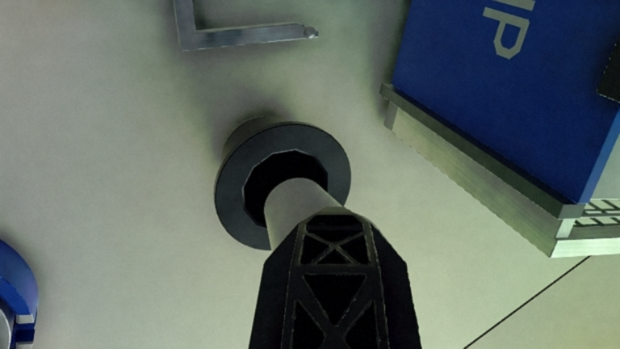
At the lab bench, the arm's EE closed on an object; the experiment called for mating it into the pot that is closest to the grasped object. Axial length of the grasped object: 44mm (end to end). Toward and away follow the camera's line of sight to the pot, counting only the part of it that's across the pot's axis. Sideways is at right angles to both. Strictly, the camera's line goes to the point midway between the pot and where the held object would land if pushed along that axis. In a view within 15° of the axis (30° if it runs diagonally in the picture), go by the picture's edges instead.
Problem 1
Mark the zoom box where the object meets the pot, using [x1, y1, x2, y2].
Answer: [210, 100, 390, 280]
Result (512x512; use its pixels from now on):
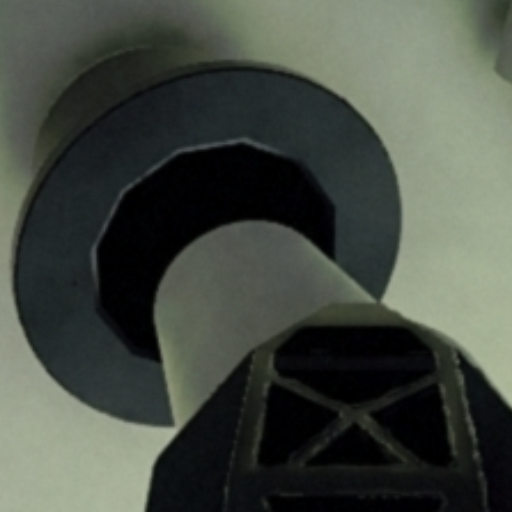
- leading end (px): (241,299)
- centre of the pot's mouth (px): (217,258)
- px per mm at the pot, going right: 8.1
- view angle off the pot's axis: 34 degrees

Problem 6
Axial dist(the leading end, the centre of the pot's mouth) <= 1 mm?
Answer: no
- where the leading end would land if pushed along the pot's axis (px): (195,229)

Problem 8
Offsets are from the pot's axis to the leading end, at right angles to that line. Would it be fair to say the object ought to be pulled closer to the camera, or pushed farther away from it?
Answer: pushed

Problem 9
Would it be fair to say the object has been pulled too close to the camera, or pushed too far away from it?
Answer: pulled

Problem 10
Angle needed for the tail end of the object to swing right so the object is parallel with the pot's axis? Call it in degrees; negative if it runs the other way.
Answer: 2
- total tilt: 2 degrees
